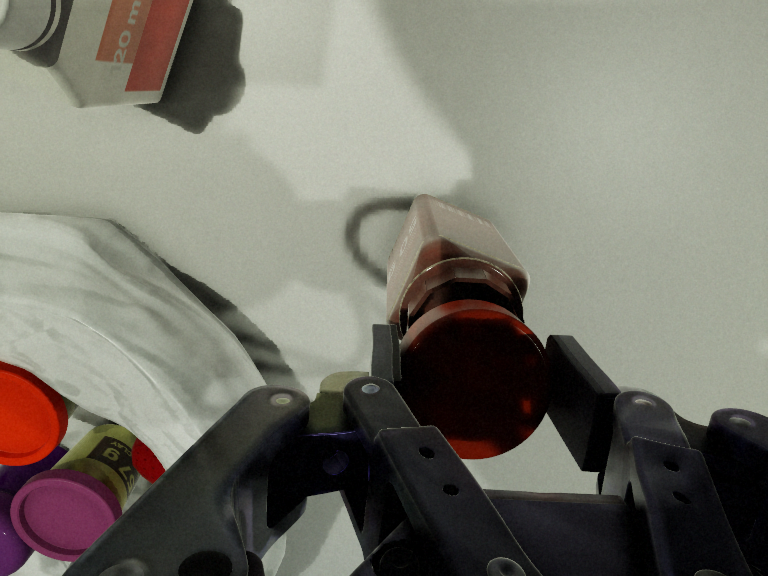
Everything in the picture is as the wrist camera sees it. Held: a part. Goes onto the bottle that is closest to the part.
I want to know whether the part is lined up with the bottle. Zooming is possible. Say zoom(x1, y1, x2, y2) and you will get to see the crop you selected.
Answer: zoom(330, 240, 570, 480)
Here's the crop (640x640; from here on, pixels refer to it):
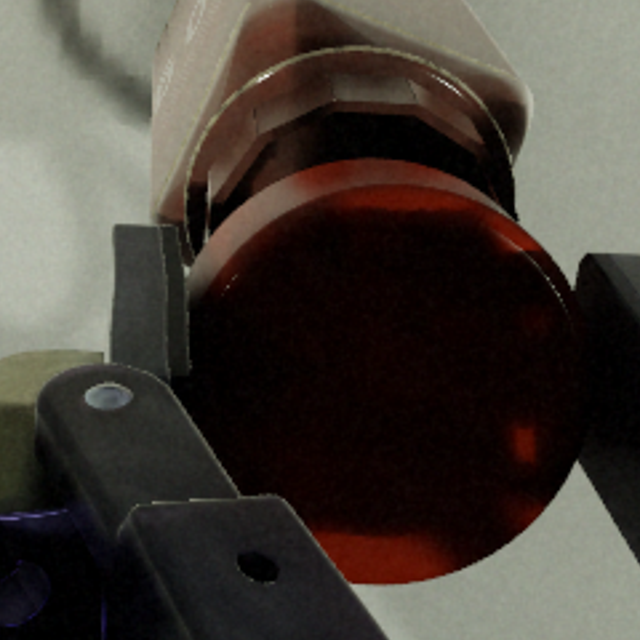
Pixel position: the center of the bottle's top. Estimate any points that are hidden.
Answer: x=361, y=247
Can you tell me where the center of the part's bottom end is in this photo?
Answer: x=365, y=350
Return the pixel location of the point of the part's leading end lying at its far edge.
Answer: x=418, y=527
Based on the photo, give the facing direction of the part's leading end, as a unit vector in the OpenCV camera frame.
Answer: [-0.02, -0.14, 0.99]
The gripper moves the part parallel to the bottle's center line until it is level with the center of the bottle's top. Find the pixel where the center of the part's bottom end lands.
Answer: x=349, y=290
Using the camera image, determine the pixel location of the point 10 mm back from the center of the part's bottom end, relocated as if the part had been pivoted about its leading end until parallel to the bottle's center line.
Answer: x=377, y=396
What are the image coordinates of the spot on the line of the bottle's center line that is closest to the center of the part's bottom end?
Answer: x=378, y=304
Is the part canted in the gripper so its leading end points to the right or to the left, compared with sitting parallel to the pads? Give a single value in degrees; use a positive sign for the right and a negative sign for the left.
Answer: 0
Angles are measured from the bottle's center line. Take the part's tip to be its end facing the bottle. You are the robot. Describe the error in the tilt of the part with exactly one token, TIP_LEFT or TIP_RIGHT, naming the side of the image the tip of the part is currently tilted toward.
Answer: TIP_LEFT
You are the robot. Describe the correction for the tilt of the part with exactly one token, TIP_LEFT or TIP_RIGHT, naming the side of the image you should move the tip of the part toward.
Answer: TIP_RIGHT
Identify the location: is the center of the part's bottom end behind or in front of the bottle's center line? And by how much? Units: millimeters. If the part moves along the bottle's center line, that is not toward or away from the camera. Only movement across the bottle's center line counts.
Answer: 5.2 mm behind
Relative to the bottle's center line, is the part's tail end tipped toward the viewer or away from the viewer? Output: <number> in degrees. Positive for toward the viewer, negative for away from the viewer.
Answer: +11
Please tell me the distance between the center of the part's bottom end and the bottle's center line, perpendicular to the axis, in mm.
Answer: 5.8
